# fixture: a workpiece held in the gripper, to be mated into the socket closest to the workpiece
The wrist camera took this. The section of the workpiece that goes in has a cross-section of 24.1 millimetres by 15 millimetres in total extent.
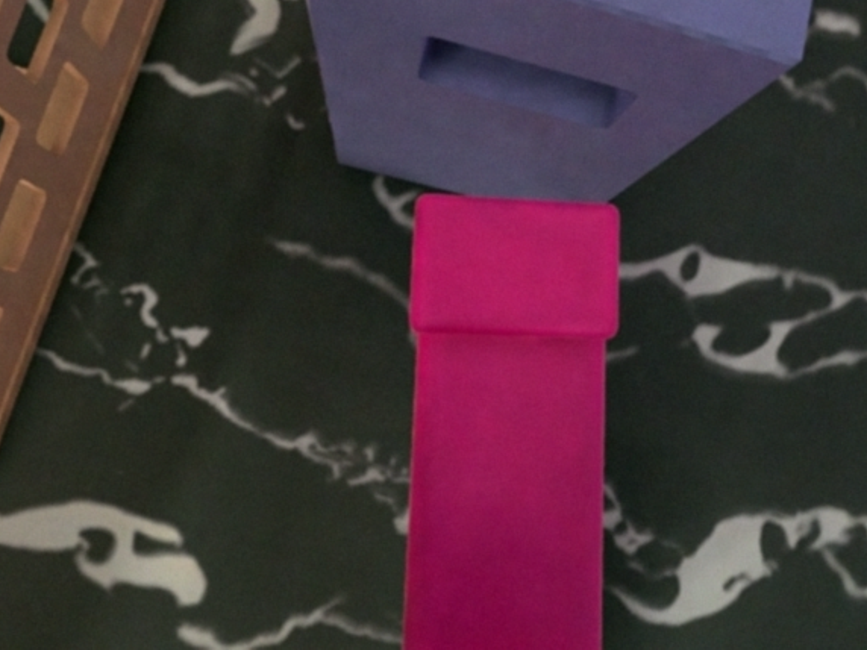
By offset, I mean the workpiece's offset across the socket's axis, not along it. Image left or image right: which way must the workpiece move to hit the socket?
Image left
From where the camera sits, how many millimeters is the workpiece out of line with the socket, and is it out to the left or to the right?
2.4 mm, to the right
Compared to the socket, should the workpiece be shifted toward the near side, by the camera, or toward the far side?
Toward the far side, 2.6 mm.
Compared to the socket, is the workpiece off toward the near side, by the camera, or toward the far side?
Toward the near side, 2.6 mm.
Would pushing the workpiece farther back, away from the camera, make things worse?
No
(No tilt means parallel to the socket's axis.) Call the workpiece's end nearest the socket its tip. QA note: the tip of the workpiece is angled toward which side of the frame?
Left
